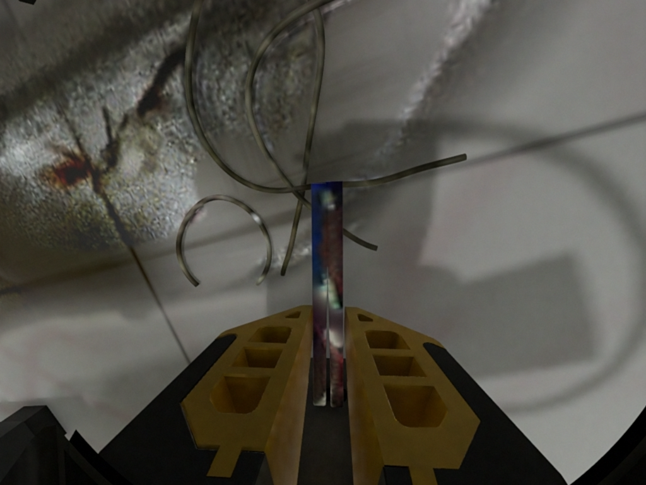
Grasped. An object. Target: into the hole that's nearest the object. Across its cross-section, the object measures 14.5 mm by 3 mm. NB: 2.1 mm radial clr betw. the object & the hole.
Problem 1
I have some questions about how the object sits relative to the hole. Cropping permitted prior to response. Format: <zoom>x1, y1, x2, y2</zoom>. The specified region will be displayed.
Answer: <zoom>240, 300, 420, 480</zoom>
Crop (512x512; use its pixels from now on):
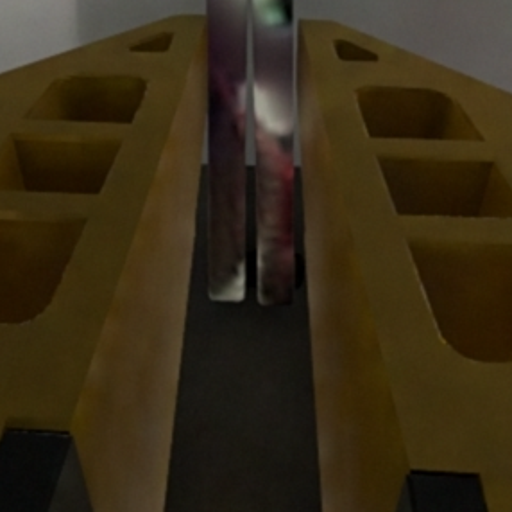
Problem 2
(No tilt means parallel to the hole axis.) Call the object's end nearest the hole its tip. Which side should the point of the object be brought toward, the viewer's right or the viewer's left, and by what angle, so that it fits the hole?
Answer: The viewer's right, 8°
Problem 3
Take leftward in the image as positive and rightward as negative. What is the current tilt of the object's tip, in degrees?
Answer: 8°
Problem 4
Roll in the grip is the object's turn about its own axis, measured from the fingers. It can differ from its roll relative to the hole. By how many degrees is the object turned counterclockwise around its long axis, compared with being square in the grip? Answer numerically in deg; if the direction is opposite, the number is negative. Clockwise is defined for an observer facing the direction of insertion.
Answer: 0
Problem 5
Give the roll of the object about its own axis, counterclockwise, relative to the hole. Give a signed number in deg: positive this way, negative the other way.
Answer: 9
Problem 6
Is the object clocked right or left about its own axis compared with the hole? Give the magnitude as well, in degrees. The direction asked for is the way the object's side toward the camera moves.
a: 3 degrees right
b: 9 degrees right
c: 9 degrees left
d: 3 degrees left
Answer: b
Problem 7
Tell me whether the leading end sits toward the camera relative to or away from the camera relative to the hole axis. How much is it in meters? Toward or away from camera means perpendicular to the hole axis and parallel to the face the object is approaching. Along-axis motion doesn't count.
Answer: Toward, 0.0080 m
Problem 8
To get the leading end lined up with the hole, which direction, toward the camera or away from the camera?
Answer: Away
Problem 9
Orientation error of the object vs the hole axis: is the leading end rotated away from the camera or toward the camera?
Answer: Away
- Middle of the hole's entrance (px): (254, 268)
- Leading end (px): (251, 296)
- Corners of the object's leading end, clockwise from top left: (210, 286), (293, 289), (294, 306), (208, 303)
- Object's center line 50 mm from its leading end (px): (249, 46)
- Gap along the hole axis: 0.0034 m
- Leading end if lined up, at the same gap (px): (251, 254)
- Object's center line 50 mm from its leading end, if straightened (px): (202, 43)
